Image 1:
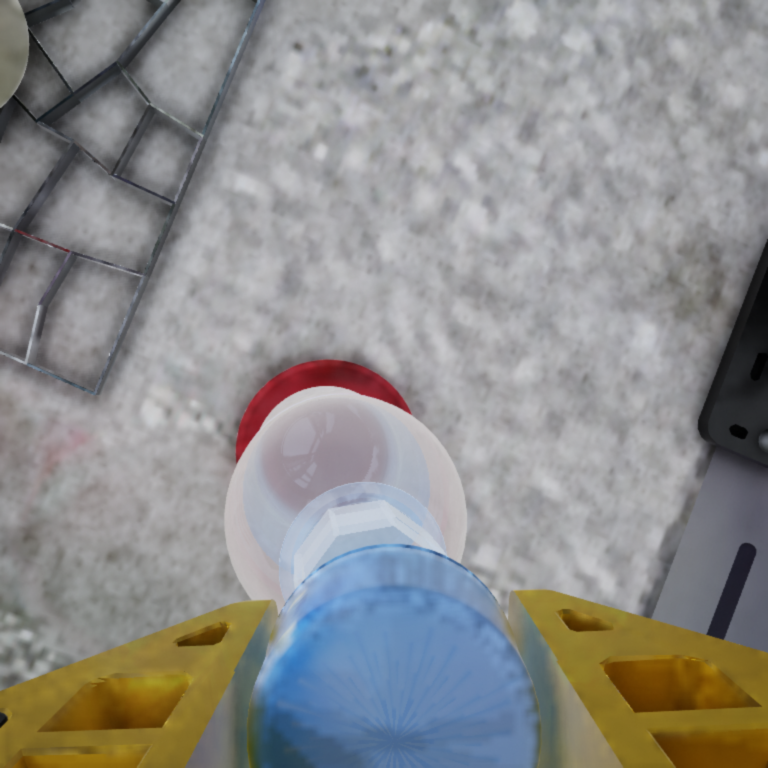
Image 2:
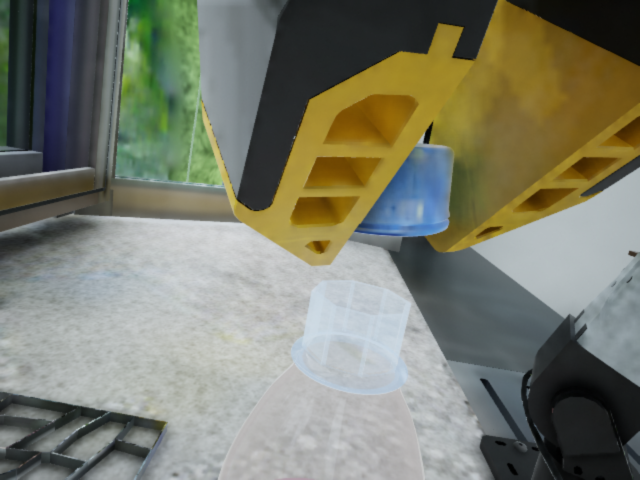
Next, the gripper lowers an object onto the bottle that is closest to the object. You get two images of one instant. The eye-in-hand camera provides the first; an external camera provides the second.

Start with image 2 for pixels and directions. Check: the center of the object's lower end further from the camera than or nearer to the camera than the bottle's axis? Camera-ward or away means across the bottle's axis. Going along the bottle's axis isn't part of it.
Nearer
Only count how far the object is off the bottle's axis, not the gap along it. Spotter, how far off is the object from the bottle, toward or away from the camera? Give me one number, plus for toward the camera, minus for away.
+1.7 mm
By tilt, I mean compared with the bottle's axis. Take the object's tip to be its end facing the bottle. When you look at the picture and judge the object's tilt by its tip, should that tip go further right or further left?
The tip should go further left.
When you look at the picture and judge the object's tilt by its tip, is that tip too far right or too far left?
The tip is too far right.
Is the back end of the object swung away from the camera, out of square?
No
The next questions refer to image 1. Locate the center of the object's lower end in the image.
(391,665)
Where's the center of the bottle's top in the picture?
(375,599)
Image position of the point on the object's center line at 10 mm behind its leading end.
(393,700)
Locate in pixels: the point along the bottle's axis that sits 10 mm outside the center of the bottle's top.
(382,621)
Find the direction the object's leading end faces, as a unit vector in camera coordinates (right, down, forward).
[0.00, 0.01, 1.00]
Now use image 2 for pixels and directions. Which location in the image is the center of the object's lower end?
(381,221)
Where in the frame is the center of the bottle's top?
(362,296)
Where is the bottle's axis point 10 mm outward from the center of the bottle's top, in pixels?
(369,260)
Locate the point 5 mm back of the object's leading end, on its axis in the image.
(382,201)
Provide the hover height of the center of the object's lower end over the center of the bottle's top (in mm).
20.8
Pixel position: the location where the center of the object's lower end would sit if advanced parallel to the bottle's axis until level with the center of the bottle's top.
(365,299)
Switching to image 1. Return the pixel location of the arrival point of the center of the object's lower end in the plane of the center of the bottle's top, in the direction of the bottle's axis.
(374,610)
